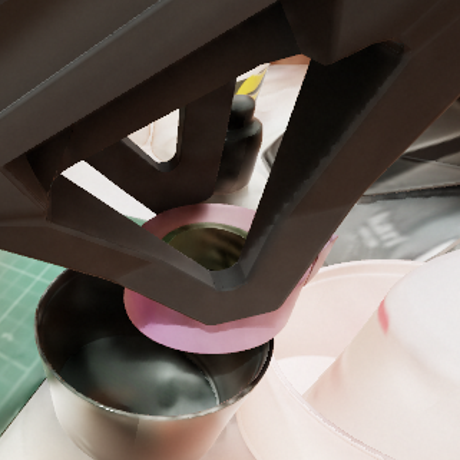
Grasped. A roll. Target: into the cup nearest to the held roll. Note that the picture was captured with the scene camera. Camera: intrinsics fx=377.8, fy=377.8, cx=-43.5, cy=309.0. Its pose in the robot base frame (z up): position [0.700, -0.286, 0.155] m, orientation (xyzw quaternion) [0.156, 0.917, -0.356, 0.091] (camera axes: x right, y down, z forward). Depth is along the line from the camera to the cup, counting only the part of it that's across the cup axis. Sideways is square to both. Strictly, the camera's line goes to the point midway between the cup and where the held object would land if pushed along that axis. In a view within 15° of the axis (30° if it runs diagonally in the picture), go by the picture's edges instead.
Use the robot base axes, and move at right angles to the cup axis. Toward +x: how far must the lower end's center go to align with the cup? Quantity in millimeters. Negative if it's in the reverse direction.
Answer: +17.7

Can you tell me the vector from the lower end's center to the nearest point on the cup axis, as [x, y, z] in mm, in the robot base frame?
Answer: [17.7, -0.6, 0.0]

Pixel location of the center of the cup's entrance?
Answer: (140, 318)

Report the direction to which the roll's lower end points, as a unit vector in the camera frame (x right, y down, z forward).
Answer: [0.30, 0.64, 0.71]

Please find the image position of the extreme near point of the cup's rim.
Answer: (117, 409)

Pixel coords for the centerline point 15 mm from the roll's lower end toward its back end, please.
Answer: (207, 260)

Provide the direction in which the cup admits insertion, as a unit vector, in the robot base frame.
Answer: [0.00, 0.00, -1.00]

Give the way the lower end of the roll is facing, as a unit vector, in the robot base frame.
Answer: [-0.02, 0.03, -1.00]

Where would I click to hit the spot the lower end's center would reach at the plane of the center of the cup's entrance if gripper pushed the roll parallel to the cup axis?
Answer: (198, 299)

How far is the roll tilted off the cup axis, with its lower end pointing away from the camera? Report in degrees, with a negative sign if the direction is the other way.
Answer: -0.5

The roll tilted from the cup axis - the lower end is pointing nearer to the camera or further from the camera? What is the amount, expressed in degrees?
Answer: Nearer, 0.5°

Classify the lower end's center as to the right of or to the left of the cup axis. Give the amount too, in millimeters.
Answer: Right, 13.9 mm

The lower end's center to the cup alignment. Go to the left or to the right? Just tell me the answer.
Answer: Left

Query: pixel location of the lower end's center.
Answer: (199, 296)

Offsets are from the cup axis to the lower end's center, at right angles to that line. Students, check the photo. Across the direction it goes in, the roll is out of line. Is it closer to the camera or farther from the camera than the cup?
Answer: Farther
